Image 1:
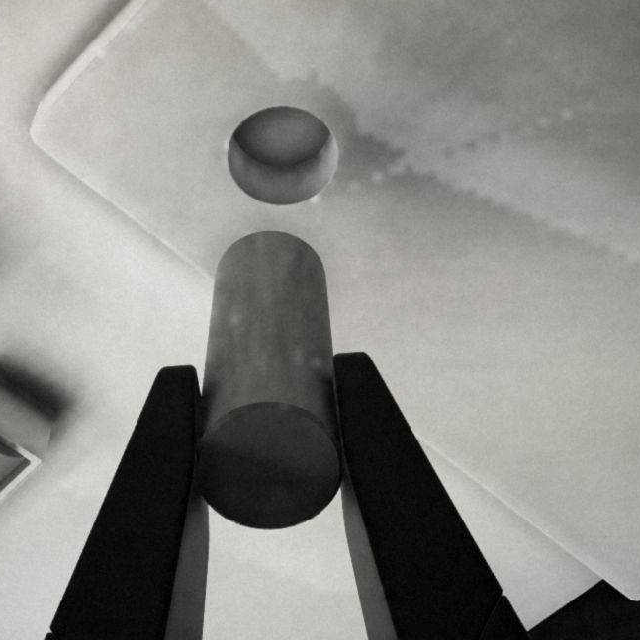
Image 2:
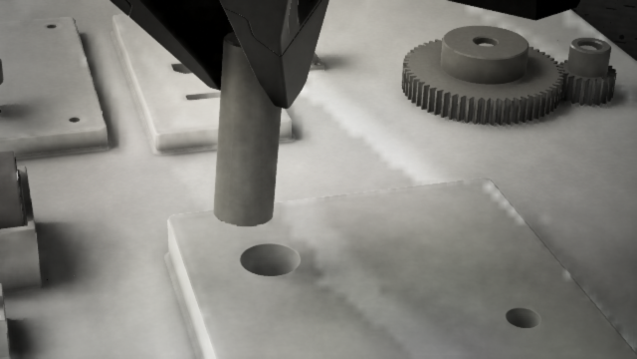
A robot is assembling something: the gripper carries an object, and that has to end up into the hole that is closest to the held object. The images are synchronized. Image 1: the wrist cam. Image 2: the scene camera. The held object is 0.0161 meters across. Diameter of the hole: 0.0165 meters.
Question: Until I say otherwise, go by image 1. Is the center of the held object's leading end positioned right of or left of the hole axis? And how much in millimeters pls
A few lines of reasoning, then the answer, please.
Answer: Leading end at (270, 281), hole at (282, 157)
Gap along the axis ≈ 19.2 mm
Pushed straight in, it lands at (269, 217)
Its miss has a component of 14.3 px left
Scale that way ≈ 6.4 px/mm
Offset = 14.3 / 6.4 = 2.2 mm
Answer: 2.2 mm left
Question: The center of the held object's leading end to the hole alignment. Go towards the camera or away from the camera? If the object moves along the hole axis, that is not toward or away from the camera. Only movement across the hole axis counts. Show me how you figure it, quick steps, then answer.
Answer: Image 1: leading end at (270, 281), hole at (282, 157)
Image 2: leading end at (243, 214), hole at (270, 259)
Let g be the gap along the axis, d the offset away from image 1's camera, and s the offset to the right in image 1
s ≈ -2.2 mm
In image 1 it looks 17.8 mm out along the axis: 0.44 g + 0.9 d + 0.01 s = 17.8
In image 2 it looks 11.9 mm out along the axis: 0.84 g - 0.46 d - 0.28 s = 11.9
Solving: g = 19.2 mm, d = 10.4 mm
Answer: towards
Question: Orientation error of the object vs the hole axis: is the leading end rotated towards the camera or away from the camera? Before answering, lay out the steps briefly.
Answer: If it were straight, the object would be seen about 32° from end-on
It's seen about 24° from end-on
Its back end leans 32 - 24 = 8° towards the camera, so its leading end points away from the camera
Answer: away
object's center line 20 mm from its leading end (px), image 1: (269, 344)
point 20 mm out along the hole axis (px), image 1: (284, 219)
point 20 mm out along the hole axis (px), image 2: (270, 198)
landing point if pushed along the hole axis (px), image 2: (243, 274)
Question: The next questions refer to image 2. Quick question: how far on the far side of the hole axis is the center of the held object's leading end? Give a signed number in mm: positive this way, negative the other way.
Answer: -7.7
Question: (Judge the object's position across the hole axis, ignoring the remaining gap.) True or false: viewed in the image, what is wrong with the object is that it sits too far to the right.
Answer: False
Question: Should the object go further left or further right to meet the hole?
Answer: right
